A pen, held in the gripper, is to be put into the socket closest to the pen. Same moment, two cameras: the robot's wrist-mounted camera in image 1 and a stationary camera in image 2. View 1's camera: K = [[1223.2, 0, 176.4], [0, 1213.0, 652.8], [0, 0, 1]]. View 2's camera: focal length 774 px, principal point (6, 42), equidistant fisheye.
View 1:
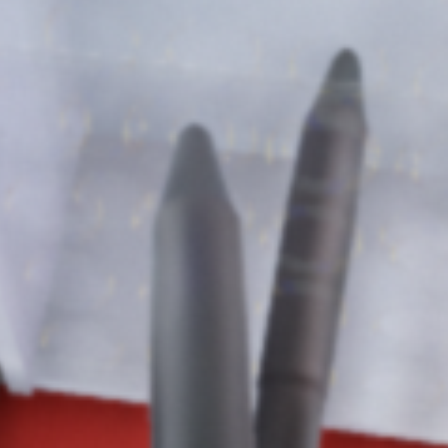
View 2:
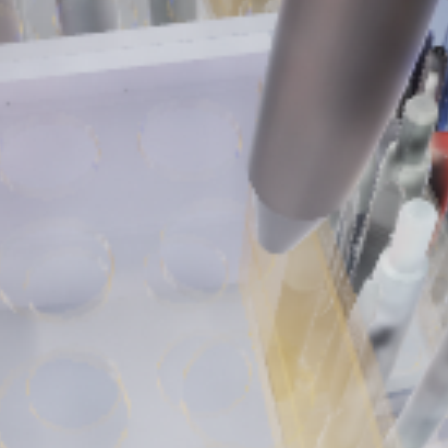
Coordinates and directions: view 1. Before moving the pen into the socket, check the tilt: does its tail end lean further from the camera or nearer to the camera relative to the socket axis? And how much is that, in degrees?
Nearer, 3°
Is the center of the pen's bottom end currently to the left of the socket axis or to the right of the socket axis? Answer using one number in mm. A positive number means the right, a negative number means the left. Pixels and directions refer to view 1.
1.7
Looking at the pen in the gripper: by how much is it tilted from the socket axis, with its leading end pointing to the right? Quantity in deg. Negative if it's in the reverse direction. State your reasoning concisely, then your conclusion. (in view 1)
Leading end at (194, 130)
30 mm back along its center line: (199, 359)
If it were straight, that would be at (149, 360)
The difference has a component of 48.5 px to the right
At about 9.37 px/mm, that's 48.5 / 9.37 = 5.2 mm
Its tail end leans asin(5.2 / 30) = 10° that way, so its leading end points to the left
Answer: -10
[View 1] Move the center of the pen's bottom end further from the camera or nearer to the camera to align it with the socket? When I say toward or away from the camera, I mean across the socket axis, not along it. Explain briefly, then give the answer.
View 1: leading end at (194, 130), socket at (176, 142)
View 2: leading end at (274, 242), socket at (217, 244)
Let g be the gap along the axis, d the offset away from view 1's camera, and s the offset to the right in view 1
s ≈ 1.7 mm
In view 1 it looks -1.6 mm out along the axis: 0.78 g + 0.62 d = -1.6
In view 2 it looks 5.8 mm across the axis (right is positive): -0.99 d + 0.13 s = 5.8
Solving: g = 2.4 mm, d = -5.6 mm
Answer: Further
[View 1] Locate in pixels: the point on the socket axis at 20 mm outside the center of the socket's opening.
(148, 286)
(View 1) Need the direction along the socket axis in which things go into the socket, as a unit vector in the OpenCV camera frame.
[0.16, -0.95, 0.28]
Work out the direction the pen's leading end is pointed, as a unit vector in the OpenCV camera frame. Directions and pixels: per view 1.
[-0.02, -0.95, 0.31]
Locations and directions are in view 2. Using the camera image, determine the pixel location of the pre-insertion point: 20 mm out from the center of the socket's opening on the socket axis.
(232, 102)
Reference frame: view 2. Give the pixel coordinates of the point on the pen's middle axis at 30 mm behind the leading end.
(345, 40)
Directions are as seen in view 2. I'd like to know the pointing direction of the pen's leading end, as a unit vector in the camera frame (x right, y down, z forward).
[0.09, 0.68, 0.73]
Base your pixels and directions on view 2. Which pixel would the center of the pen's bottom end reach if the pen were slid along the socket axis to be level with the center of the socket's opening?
(271, 256)
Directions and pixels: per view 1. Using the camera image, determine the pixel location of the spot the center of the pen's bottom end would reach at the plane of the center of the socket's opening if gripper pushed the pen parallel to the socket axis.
(197, 112)
